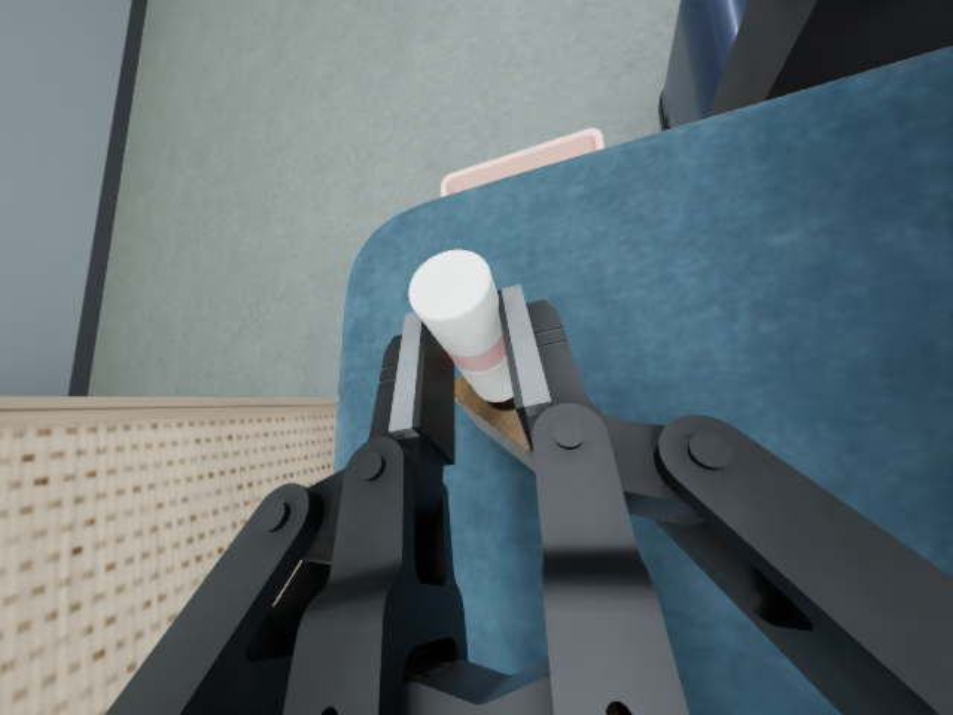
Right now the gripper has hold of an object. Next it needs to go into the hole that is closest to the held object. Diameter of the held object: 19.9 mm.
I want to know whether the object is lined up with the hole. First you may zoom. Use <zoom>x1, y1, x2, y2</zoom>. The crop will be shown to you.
<zoom>350, 250, 590, 490</zoom>
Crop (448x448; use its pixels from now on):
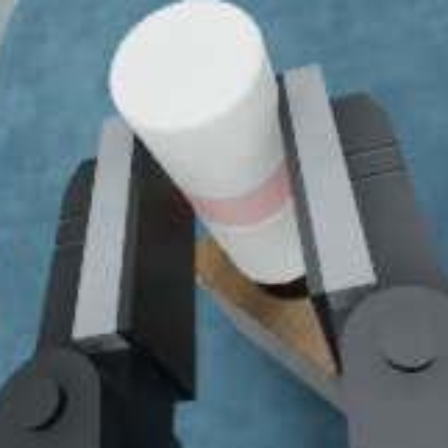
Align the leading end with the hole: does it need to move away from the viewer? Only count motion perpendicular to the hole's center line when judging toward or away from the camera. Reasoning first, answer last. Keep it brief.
Leading end at [276, 239], hole at [293, 251]
Gap along the axis ≈ 13.8 mm
Pushed straight in, it lands at [289, 265]
Its miss has a component of 10.8 px toward the viewer
Scale that way ≈ 3.92 px/mm
Offset = 10.8 / 3.92 = 2.8 mm
Final answer: Yes
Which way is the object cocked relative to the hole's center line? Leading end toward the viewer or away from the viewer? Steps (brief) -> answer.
Leading end at [276, 239]
50 mm back along its center line: [206, 105]
If it were straight, that would be at [202, 83]
The difference has a component of 21.2 px toward the viewer
At about 5.32 px/mm, that's 21.2 / 5.32 = 4.0 mm
Its tail end leans asin(4.0 / 50) = 5° that way, so its leading end points away from the viewer
Final answer: Away
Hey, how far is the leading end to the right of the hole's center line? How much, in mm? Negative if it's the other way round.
-2.2
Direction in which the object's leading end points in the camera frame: [0.25, 0.42, 0.87]
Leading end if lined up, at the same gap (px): [281, 224]
